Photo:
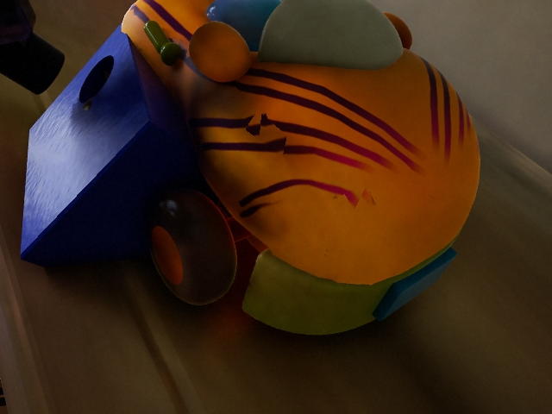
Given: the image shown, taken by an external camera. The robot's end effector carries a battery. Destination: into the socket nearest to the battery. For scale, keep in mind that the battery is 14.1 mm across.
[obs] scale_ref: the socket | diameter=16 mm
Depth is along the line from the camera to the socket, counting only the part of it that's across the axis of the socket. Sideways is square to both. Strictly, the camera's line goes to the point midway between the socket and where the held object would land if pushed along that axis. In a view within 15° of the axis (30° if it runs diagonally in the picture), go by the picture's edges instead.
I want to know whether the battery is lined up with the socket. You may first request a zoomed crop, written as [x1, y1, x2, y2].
[0, 30, 160, 190]
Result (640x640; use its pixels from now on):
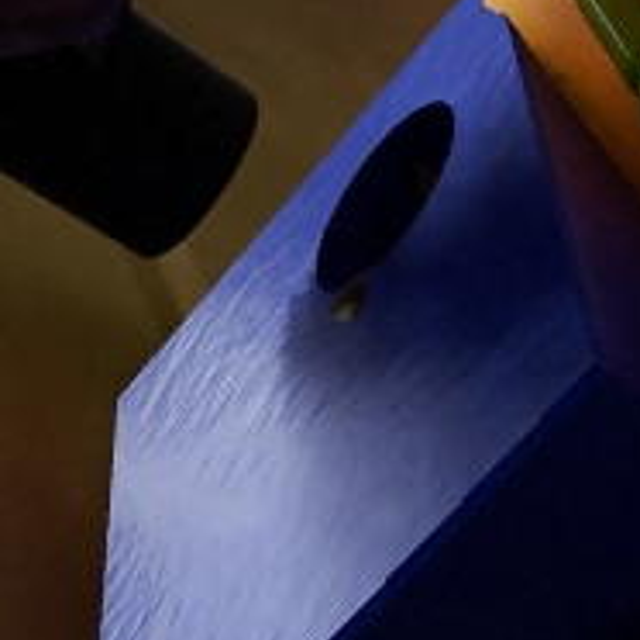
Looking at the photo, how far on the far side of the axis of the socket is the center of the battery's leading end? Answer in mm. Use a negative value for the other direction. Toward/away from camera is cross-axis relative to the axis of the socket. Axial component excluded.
5.2
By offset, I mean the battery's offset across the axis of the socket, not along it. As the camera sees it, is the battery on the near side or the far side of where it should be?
the far side
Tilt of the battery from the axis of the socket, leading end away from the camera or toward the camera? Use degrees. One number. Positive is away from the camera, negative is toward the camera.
0
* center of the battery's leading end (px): [202, 176]
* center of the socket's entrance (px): [383, 196]
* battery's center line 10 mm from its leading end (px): [60, 84]
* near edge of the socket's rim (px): [417, 216]
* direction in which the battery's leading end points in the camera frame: [0.60, 0.41, 0.69]
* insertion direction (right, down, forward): [0.60, 0.40, 0.69]
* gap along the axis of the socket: 9.0 mm
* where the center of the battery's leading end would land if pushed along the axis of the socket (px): [318, 251]
